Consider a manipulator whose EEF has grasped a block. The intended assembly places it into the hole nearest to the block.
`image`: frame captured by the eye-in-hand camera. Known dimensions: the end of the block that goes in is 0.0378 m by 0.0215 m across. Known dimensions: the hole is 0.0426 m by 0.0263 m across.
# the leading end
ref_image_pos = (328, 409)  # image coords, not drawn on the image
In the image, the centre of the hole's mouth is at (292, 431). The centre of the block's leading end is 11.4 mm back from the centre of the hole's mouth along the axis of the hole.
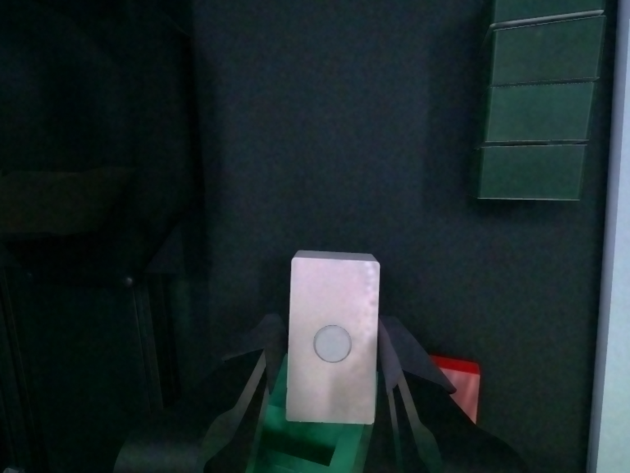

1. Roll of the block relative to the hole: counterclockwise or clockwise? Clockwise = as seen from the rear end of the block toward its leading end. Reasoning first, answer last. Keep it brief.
Across its leading end, its midline runs from (288, 406) to (369, 412)
Matched to the hole, that would run from (291, 400) to (369, 418)
So it's rolled about 16° counterclockwise
Final answer: counterclockwise
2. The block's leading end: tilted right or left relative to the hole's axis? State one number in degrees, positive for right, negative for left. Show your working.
Leading end at (328, 409)
50 mm back along its center line: (334, 302)
If it were straight, that would be at (332, 305)
The difference has a component of 2.0 px right
At about 2.29 px/mm, that's 2.0 / 2.29 = 0.9 mm
Its rear end leans asin(0.9 / 50) = 1° that way, so its leading end points left
Final answer: -1
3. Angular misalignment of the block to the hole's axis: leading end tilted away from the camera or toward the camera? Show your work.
If it were straight, the block would be seen about 54° from end-on
It's seen about 58° from end-on
Its rear end leans 58 - 54 = 4° away from the camera, so its leading end points toward the camera
Final answer: toward
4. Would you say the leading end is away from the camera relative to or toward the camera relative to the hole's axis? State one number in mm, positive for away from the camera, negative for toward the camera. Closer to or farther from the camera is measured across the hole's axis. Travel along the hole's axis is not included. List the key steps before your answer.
Leading end at (328, 409), hole at (292, 431)
Gap along the axis ≈ 11.4 mm
Pushed straight in, it lands at (327, 431)
Its miss has a component of 0.8 px away from the camera
Scale that way ≈ 1.58 px/mm
Offset = 0.8 / 1.58 = 0.5 mm
Final answer: 0.5
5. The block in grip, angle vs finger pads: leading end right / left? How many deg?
left, 1 deg
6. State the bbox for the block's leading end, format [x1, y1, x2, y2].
[285, 393, 372, 427]
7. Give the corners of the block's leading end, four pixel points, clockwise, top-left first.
(291, 393), (366, 398), (372, 427), (285, 421)
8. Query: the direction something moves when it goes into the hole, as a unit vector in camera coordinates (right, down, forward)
[-0.03, 0.99, 0.17]
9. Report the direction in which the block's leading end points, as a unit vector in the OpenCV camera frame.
[-0.05, 0.99, 0.10]
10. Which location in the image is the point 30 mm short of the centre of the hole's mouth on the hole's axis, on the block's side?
(293, 371)
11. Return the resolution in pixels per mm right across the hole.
2.2
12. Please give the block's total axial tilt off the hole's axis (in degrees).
4 deg
